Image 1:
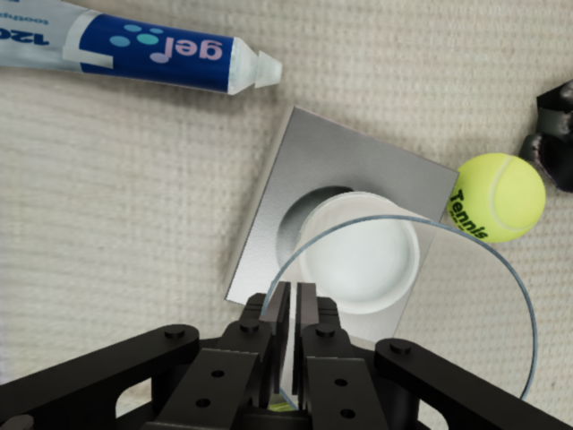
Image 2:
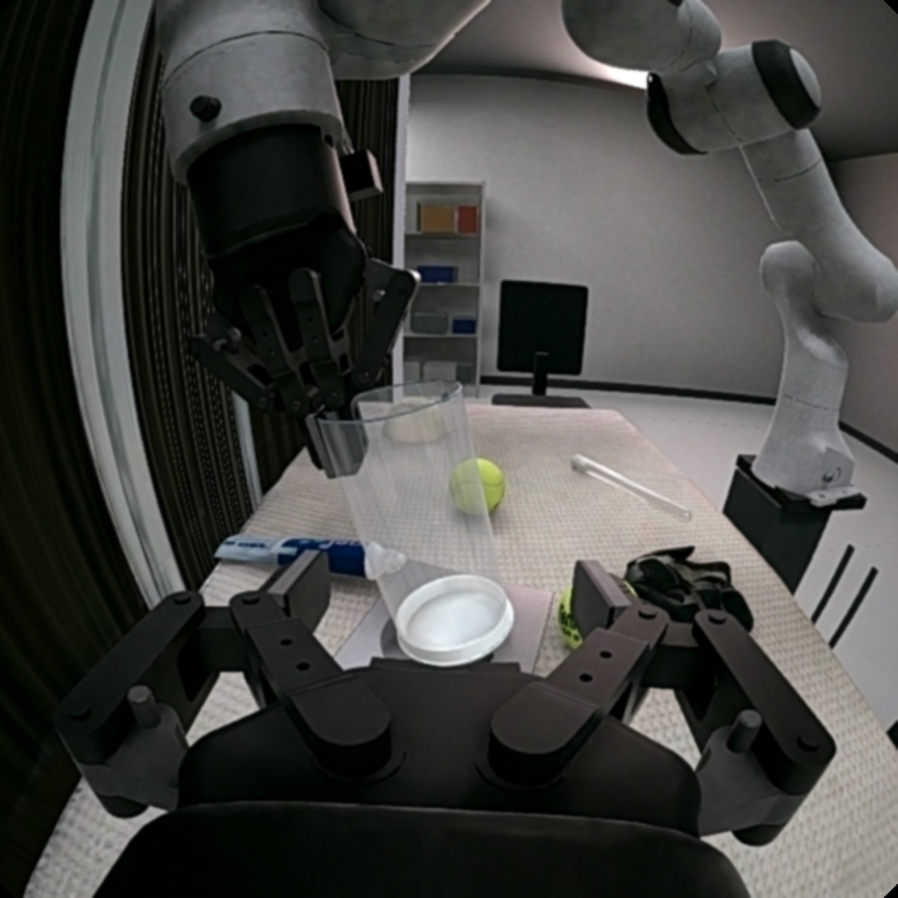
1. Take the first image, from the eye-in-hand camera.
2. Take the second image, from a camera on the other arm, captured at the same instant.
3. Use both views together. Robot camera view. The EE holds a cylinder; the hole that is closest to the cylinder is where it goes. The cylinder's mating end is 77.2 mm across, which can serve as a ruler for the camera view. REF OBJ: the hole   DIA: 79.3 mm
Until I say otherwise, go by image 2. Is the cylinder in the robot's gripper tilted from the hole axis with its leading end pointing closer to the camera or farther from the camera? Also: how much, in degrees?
Closer, 3 degrees

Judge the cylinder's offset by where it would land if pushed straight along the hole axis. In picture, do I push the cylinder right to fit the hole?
No

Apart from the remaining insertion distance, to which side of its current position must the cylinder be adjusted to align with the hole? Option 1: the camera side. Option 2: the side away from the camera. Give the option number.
2

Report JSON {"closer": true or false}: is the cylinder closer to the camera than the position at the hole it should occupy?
{"closer": true}

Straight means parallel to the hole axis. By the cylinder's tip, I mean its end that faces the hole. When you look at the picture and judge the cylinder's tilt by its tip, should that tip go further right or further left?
The tip should go further left.

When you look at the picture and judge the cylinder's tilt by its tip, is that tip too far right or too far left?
The tip is too far right.
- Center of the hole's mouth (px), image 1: [333, 244]
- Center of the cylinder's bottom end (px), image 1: [356, 251]
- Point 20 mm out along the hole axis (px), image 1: [342, 252]
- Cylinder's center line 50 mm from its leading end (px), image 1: [365, 270]
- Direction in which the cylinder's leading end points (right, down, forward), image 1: [0.07, -0.11, 0.99]
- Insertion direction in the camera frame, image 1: [-0.18, -0.16, 0.97]
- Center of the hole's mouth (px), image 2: [438, 638]
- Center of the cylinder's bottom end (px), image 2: [455, 624]
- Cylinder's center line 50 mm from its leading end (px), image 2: [437, 564]
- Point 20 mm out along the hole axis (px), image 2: [438, 618]
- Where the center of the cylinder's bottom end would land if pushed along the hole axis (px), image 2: [454, 640]
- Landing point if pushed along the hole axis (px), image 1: [348, 246]
